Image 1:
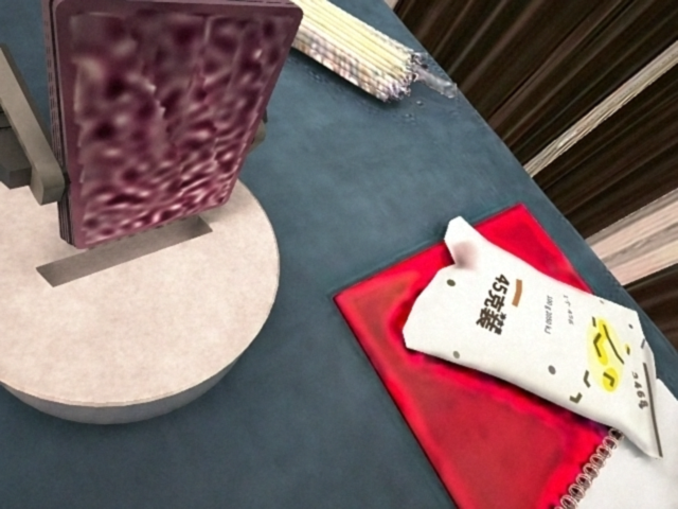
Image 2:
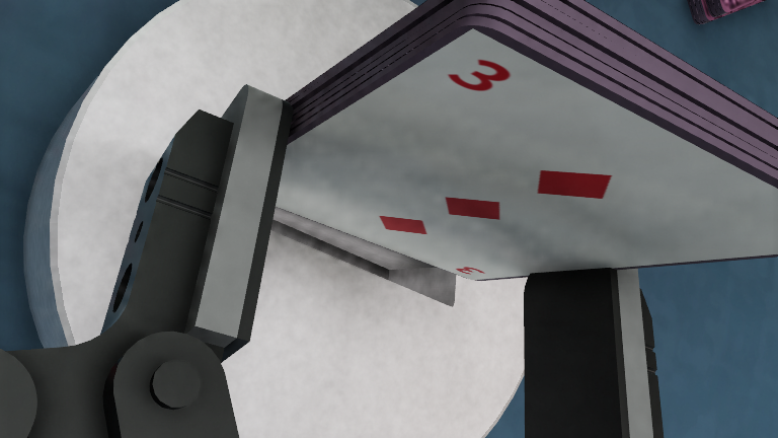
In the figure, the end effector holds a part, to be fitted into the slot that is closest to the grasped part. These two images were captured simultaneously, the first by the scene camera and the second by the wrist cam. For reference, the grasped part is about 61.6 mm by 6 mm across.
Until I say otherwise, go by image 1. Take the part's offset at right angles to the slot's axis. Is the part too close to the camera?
No.
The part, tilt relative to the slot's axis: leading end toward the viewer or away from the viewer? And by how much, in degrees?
2 degrees toward
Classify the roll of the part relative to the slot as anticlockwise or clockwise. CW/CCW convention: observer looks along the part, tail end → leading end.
anticlockwise
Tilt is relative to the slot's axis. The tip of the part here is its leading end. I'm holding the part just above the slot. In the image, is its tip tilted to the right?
No
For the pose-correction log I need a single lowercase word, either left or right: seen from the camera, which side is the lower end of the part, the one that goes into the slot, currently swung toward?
left
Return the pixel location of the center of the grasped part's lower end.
[152, 221]
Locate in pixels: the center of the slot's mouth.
[133, 247]
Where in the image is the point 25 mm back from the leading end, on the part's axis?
[160, 181]
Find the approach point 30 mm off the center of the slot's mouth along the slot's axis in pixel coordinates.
[133, 206]
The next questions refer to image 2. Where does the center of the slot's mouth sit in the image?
[346, 238]
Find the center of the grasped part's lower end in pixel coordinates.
[354, 221]
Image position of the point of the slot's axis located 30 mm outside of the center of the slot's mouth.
[419, 229]
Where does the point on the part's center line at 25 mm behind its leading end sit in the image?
[413, 206]
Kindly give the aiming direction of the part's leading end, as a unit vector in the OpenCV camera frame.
[-0.45, 0.11, 0.89]
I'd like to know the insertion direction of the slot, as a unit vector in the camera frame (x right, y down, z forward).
[-0.51, 0.08, 0.85]
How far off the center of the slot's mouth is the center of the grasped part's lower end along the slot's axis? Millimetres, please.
15.8 mm
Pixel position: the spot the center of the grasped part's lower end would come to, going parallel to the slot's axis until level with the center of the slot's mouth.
[320, 227]
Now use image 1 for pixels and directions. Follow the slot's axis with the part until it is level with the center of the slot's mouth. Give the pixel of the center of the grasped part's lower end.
[150, 241]
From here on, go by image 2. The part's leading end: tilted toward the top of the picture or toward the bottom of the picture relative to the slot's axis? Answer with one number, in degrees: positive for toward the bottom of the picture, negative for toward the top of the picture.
2
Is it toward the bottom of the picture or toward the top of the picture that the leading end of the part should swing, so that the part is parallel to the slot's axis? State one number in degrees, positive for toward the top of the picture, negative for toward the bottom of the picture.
2
